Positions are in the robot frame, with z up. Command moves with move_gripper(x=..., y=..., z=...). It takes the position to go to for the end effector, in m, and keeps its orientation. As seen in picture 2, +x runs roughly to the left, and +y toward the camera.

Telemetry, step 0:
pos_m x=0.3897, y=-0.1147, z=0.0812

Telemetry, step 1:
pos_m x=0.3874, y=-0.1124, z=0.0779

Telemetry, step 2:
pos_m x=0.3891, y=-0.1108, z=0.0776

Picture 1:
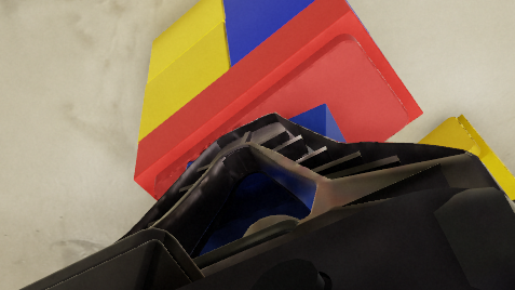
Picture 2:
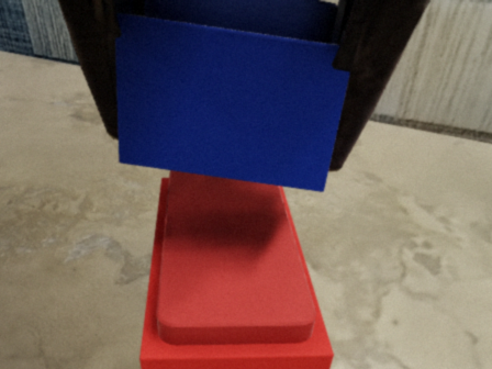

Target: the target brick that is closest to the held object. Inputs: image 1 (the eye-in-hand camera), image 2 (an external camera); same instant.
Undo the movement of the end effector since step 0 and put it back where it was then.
move_gripper(x=0.3897, y=-0.1147, z=0.0812)

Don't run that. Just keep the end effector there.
move_gripper(x=0.3891, y=-0.1108, z=0.0776)

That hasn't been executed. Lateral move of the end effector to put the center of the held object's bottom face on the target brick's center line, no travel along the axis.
move_gripper(x=0.3889, y=-0.1110, z=0.0776)
